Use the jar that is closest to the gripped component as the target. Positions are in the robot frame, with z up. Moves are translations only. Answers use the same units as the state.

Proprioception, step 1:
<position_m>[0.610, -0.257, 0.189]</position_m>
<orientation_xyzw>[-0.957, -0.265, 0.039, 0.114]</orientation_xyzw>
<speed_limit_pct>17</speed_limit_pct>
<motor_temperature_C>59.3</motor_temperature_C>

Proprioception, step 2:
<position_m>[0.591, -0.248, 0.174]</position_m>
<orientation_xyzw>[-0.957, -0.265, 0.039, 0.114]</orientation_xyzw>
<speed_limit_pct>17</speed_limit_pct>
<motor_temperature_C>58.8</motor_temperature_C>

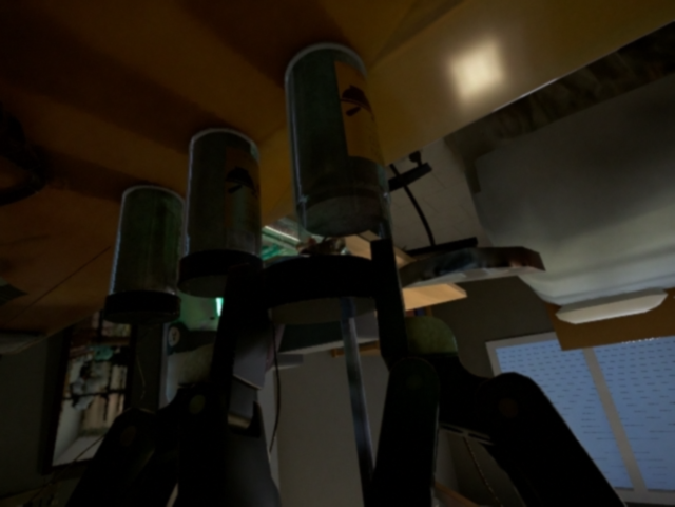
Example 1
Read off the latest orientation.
[-0.957, -0.265, 0.039, 0.114]
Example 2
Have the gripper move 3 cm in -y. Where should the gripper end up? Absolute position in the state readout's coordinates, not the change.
[0.591, -0.278, 0.174]
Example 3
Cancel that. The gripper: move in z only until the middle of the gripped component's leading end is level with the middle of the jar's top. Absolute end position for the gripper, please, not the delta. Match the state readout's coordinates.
[0.591, -0.248, 0.146]
